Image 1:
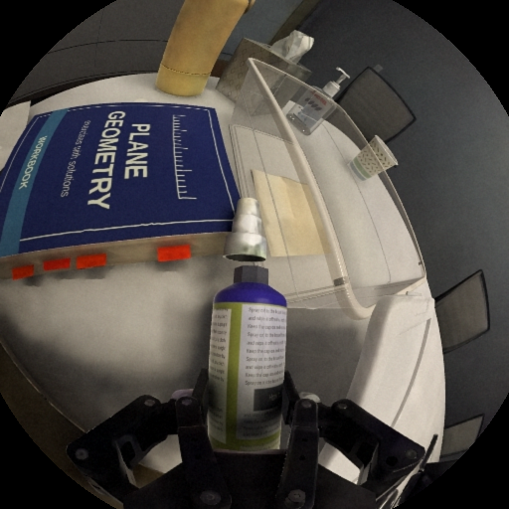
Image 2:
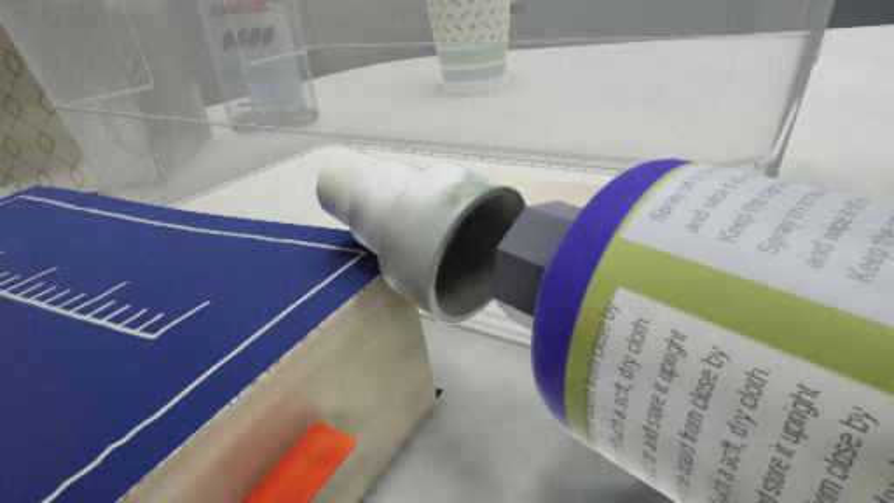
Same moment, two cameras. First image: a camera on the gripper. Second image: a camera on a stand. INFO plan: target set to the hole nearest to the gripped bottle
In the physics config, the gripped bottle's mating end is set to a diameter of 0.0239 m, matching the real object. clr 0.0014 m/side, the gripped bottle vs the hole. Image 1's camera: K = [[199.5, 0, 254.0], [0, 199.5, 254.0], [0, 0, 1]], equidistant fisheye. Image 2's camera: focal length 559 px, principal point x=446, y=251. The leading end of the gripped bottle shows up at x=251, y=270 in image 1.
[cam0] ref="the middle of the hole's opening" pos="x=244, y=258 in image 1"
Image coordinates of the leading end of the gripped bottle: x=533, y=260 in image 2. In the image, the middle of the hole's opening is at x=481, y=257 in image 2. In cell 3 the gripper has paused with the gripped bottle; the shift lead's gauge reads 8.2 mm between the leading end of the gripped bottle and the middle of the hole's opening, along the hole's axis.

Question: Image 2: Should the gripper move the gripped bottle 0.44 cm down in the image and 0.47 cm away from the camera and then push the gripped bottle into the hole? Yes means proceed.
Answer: No. That move goes the wrong way. Tilt the gripped bottle's back end 4° down in the image and 9° away from the camera, pivoting on its leading end. Shift the gripped bottle 0.44 cm down in the image and 0.47 cm towards the camera. Then push it straight in.

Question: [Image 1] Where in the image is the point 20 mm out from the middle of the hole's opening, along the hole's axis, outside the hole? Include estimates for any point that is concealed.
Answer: x=242, y=286

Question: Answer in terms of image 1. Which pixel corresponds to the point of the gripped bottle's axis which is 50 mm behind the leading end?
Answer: x=248, y=341

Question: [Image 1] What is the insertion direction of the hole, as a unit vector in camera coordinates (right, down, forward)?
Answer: [0.06, -0.98, 0.20]

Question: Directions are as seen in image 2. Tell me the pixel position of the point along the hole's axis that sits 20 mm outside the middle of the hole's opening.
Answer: x=564, y=303

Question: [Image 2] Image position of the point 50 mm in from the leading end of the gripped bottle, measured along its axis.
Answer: x=810, y=372

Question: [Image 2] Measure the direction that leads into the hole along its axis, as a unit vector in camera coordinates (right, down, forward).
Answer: [-0.73, -0.42, 0.54]

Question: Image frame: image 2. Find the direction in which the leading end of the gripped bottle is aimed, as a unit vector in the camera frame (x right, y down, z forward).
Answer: [-0.68, -0.31, 0.67]

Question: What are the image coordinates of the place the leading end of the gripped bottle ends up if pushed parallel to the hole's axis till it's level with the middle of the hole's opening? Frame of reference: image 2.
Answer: x=501, y=243

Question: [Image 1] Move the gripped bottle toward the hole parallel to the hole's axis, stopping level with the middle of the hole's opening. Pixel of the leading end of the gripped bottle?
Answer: x=252, y=259
